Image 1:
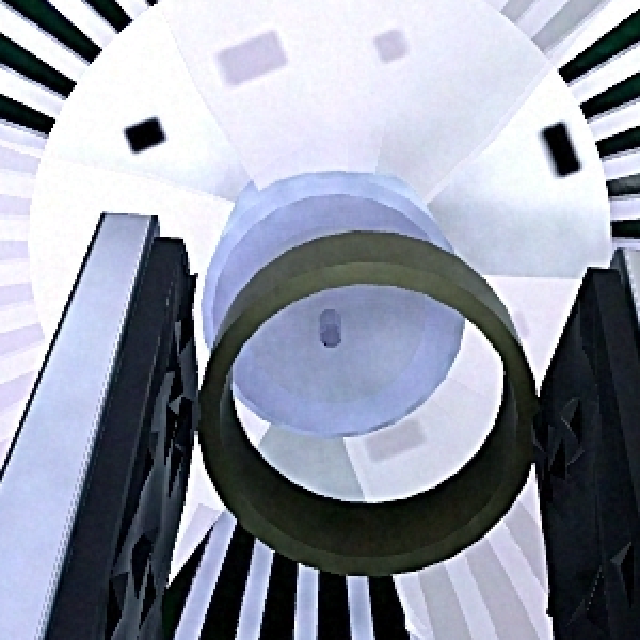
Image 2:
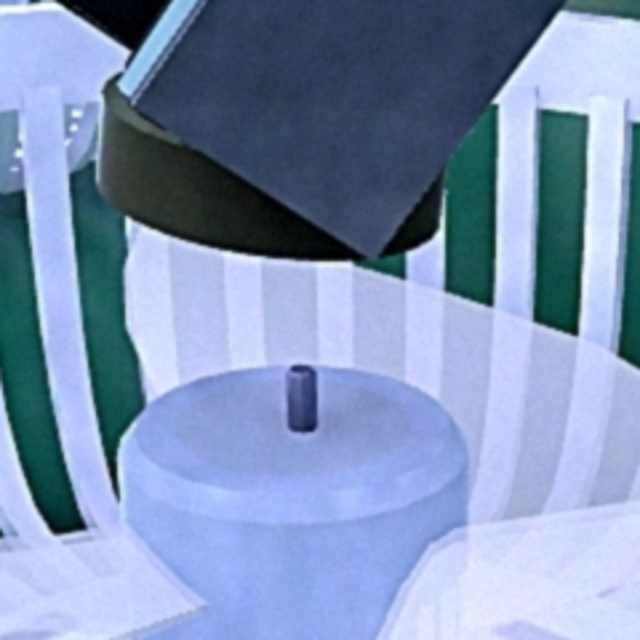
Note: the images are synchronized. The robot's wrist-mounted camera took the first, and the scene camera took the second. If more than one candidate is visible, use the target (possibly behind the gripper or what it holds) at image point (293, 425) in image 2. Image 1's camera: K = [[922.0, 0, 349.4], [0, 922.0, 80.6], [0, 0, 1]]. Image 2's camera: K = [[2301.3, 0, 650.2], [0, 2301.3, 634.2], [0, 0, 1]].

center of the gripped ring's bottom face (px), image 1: (367, 380)
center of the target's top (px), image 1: (335, 314)
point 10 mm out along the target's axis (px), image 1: (338, 346)
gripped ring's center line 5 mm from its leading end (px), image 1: (367, 409)
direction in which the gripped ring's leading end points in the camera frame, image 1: [0.01, -0.18, 0.98]
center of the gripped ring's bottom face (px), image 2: (270, 198)
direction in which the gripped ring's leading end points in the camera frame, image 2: [-0.17, 0.87, 0.47]
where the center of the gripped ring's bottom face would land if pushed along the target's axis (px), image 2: (278, 417)
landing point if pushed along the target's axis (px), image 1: (355, 311)

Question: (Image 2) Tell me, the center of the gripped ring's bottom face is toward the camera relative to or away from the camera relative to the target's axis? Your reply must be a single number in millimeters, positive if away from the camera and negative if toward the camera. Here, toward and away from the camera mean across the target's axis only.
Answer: 2.0

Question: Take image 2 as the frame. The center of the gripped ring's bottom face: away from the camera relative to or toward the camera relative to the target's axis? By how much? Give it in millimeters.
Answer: away, 2.0 mm

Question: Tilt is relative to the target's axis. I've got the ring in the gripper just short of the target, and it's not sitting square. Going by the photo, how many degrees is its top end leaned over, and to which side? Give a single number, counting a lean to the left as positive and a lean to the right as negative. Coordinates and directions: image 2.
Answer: -7°
